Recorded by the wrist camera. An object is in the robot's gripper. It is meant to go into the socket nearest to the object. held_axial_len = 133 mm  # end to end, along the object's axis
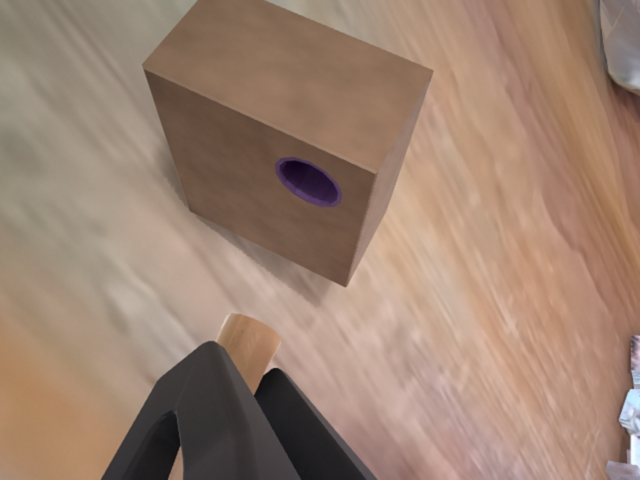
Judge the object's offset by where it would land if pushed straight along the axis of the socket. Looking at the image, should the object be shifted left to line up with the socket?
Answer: Yes

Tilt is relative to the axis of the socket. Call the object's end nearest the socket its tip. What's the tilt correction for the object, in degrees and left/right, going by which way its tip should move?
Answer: 3° right

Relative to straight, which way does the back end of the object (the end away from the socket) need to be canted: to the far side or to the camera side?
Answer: Far side
